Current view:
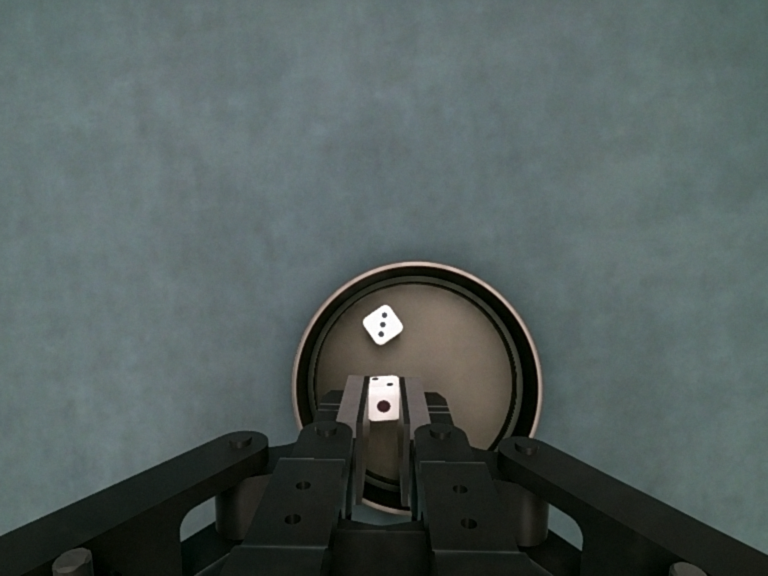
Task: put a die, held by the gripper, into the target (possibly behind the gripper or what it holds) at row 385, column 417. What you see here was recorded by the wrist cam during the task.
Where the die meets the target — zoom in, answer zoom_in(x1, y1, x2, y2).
zoom_in(90, 106, 560, 576)
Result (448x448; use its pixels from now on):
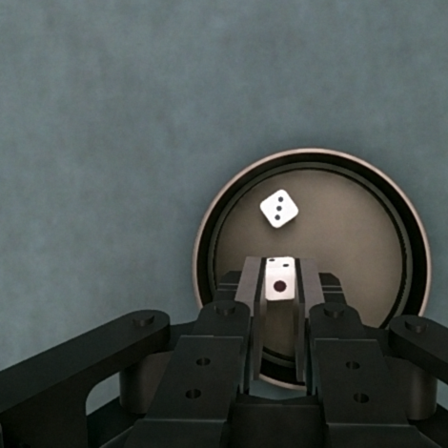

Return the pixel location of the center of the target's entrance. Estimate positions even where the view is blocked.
(311, 266)

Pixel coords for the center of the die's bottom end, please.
(280, 270)

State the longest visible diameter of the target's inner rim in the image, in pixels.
234

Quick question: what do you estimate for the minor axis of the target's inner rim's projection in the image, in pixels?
229

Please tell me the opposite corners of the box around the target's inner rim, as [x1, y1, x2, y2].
[198, 152, 426, 385]

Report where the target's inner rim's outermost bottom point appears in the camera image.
(312, 386)

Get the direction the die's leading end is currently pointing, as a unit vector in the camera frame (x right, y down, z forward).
[0.01, -0.25, 0.97]

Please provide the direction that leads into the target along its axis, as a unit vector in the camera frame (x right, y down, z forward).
[0.00, 0.10, 1.00]

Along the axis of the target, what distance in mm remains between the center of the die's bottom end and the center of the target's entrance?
Unclear from nearly end-on: probably 0 to 17 mm. A look from the side would settle it.

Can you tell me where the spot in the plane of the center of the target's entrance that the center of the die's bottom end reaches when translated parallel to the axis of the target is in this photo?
(280, 269)

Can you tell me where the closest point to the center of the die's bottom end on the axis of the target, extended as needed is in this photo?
(312, 267)

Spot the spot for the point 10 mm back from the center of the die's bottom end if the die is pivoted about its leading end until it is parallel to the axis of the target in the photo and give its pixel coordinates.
(280, 273)

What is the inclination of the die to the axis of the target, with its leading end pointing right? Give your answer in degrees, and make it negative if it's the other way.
0

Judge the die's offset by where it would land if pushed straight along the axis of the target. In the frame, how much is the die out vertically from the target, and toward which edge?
1 mm, toward the bottom edge

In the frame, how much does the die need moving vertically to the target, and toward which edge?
1 mm, toward the top edge

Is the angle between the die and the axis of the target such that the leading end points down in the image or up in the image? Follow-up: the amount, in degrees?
20 degrees up

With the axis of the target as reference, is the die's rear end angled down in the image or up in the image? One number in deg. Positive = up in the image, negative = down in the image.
-20

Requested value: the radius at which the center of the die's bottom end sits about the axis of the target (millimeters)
11
